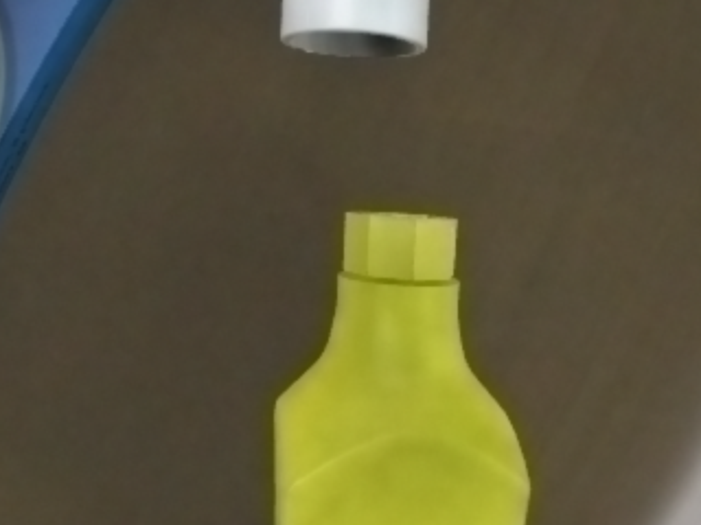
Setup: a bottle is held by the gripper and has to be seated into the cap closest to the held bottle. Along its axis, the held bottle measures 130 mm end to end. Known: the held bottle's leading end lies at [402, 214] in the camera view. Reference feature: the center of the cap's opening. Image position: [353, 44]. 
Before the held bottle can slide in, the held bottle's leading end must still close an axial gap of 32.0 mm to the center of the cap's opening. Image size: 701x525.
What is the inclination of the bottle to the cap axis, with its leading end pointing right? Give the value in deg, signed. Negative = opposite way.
-0.9
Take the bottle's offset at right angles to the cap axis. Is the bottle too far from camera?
Yes
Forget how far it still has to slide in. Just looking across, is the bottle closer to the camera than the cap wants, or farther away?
farther away
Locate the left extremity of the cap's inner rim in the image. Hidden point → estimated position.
[289, 43]
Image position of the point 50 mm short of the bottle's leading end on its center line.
[388, 457]
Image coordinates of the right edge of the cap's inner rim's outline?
[417, 48]
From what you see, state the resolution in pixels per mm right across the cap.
5.5
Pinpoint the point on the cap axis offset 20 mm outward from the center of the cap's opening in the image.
[349, 148]
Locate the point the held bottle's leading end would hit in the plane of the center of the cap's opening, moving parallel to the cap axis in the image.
[409, 51]
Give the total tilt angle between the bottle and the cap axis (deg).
0.9°
